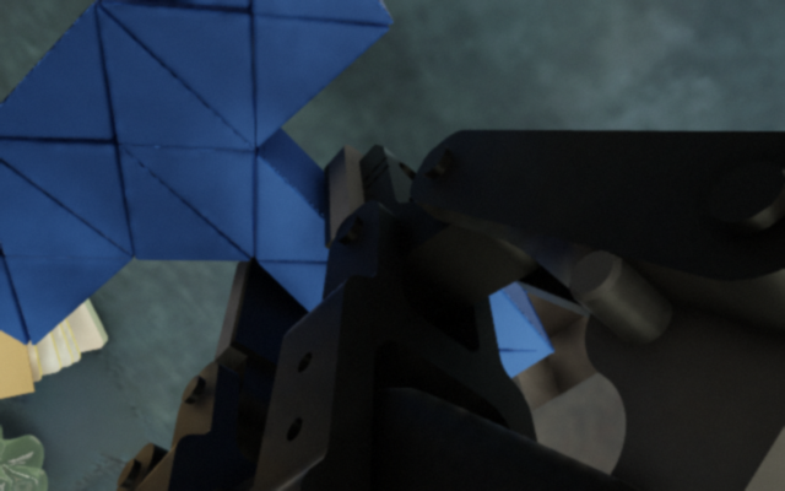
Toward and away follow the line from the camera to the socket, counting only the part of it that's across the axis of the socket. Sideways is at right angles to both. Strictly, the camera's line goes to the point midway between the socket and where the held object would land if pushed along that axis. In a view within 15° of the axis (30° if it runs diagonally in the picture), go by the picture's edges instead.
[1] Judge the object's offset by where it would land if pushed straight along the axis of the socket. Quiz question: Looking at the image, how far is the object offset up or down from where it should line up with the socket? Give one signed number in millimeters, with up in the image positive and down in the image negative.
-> -17.4 mm
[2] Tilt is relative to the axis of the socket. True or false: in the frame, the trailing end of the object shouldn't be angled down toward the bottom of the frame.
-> False
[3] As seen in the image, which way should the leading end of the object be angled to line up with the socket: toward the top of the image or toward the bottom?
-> top
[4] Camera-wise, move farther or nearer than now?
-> Farther
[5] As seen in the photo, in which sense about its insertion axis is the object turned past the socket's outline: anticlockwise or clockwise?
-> anticlockwise
